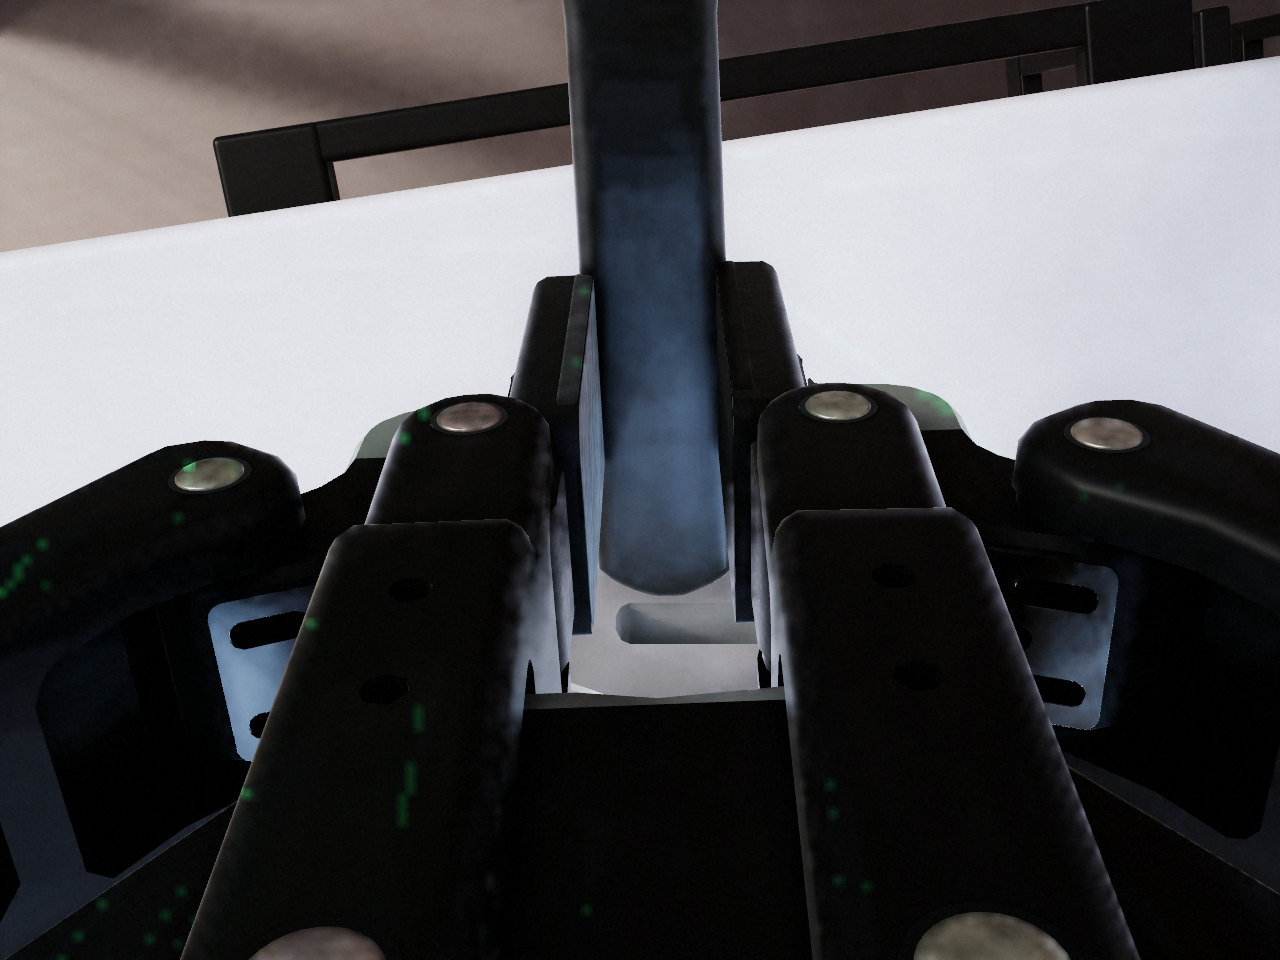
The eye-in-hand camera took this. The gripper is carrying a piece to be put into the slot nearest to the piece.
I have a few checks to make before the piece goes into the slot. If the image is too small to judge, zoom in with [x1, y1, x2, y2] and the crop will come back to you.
[480, 130, 1070, 720]
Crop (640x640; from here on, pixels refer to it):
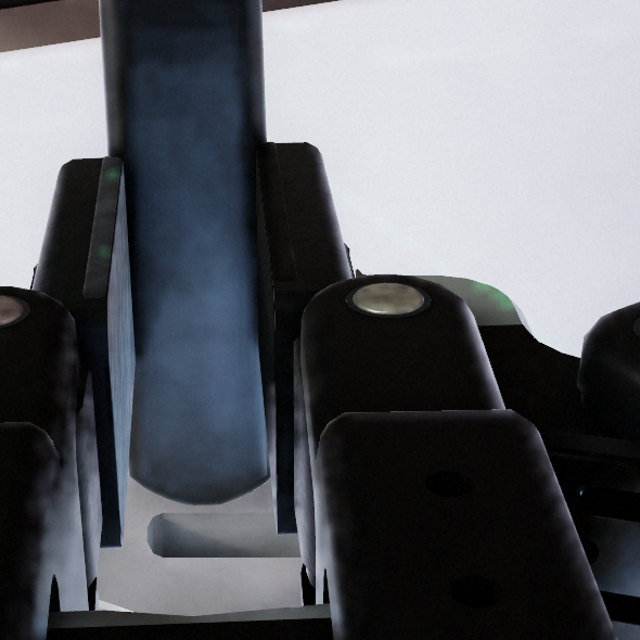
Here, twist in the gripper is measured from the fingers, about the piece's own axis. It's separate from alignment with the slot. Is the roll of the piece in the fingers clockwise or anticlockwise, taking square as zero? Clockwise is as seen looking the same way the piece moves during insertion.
clockwise
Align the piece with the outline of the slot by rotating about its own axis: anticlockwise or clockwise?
anticlockwise
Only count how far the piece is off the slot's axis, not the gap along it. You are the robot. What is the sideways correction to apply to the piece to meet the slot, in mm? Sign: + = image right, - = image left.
+4 mm
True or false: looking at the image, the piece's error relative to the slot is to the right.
False
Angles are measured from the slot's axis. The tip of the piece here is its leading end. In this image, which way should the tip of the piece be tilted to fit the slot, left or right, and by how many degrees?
Left, 3 degrees
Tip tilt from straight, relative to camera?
2° away from the camera.
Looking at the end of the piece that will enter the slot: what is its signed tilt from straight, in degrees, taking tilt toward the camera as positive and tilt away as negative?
-2°
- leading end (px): [203, 501]
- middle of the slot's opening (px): [243, 534]
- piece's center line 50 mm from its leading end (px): [184, 49]
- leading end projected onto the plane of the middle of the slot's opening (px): [202, 532]
